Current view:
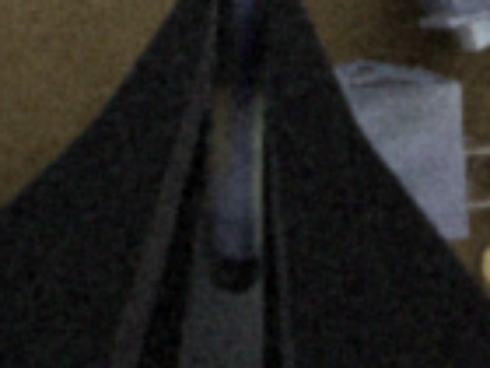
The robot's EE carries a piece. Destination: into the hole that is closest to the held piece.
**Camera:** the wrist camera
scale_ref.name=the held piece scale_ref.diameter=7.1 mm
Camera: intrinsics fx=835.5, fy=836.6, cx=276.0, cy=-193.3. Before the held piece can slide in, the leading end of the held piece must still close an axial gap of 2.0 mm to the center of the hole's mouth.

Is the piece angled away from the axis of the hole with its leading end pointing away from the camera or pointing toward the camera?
Away
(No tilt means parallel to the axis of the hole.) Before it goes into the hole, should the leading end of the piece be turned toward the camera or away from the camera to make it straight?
toward
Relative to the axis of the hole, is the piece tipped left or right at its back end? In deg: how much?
Left, 6 degrees
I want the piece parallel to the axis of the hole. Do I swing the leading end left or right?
Left
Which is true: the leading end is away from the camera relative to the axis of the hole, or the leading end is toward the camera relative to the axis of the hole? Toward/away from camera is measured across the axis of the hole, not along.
Away
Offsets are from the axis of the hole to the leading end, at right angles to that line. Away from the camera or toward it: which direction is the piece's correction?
Toward the camera.
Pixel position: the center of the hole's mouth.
[233, 267]
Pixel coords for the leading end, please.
[238, 241]
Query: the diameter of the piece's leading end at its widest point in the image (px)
48 px
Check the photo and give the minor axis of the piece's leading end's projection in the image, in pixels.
42 px
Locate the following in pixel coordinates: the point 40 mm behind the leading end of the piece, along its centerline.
[242, 26]
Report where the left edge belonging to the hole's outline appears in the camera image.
[205, 261]
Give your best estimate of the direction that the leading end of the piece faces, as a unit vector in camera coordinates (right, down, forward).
[-0.03, 0.91, 0.41]
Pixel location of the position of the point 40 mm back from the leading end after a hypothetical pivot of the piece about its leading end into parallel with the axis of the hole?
[274, 24]
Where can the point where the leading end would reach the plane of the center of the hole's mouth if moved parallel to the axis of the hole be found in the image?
[236, 251]
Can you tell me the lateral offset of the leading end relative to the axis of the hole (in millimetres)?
2.7 mm
